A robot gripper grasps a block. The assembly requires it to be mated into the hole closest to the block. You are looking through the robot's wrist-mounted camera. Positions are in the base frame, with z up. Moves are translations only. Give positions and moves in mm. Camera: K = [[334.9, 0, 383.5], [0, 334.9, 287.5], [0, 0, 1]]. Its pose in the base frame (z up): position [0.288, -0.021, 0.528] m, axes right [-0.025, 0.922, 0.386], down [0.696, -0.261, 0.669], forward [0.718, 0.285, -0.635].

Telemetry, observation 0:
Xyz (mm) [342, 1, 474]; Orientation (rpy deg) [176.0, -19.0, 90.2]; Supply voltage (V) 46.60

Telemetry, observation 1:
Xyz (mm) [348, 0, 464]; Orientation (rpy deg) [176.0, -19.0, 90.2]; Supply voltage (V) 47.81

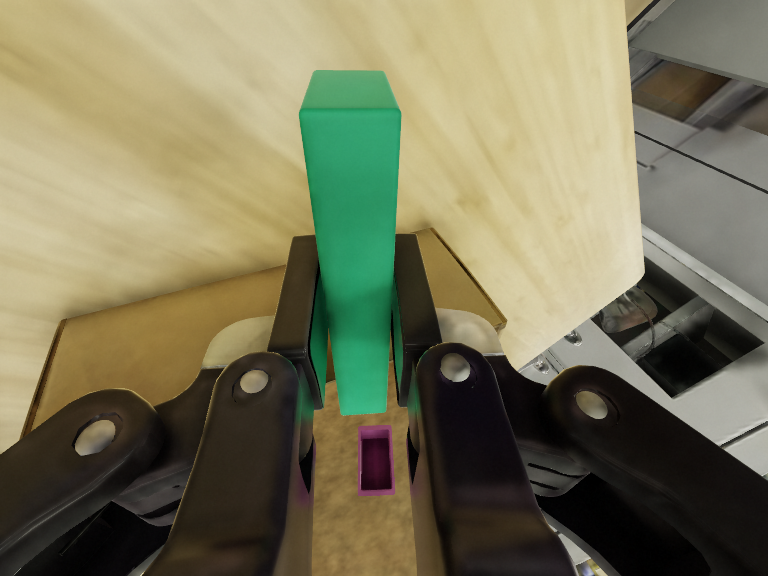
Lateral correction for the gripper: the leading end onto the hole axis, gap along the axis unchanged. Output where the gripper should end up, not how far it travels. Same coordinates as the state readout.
[348, 4, 467]

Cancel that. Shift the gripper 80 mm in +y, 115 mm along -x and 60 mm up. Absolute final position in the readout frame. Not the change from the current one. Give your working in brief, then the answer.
Now at [348, 0, 464]
Move by [-115, 80, 60]
x: 348 - 115 = 233
y: 0 + 80 = 80
z: 464 + 60 = 524
Answer: [233, 80, 524]

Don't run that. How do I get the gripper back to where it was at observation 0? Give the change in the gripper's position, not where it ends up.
[-6, 1, 10]
